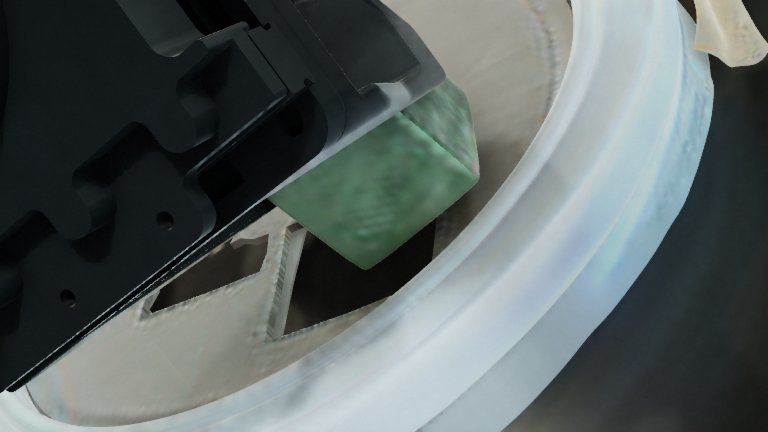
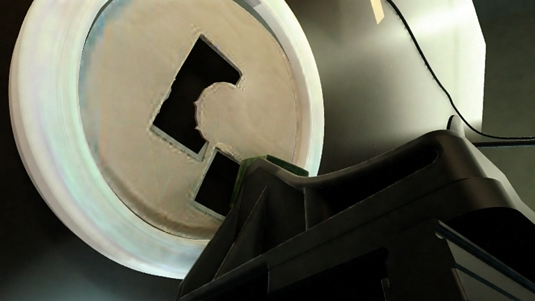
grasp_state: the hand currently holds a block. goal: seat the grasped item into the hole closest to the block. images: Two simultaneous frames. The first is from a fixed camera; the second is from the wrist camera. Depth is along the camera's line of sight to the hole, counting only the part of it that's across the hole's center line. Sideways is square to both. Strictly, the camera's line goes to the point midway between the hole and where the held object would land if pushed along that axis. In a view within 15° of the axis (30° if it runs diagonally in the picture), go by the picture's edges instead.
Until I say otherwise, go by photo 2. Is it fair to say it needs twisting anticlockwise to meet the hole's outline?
No
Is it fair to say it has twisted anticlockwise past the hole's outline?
Yes
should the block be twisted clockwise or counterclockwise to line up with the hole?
clockwise
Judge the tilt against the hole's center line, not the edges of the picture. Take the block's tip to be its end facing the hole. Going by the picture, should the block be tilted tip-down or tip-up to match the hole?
tip-up
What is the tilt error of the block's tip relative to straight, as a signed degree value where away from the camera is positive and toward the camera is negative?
+13°
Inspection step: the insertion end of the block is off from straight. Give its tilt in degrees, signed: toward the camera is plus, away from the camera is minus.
-13°
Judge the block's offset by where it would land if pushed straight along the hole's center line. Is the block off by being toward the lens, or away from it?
Away from the lens, 17.7 mm.
